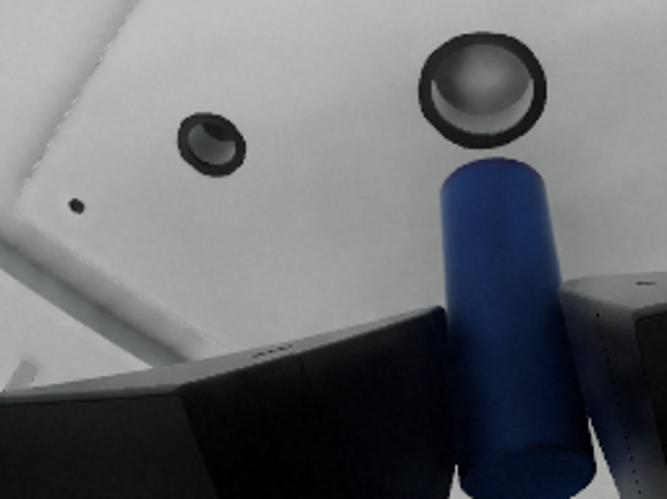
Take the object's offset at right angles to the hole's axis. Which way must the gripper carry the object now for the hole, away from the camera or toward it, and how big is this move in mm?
Toward the camera, 6.1 mm.

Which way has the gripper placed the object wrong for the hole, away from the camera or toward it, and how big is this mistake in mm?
Away from the camera, 6.1 mm.

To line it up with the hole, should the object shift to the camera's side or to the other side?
the camera's side

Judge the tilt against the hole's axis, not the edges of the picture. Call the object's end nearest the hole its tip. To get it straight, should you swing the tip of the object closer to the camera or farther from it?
farther

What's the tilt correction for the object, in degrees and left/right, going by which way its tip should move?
3° right

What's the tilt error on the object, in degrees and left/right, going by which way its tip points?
3° left

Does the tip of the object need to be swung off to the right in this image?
Yes.

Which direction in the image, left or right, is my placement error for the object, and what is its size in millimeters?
Right, 1.2 mm
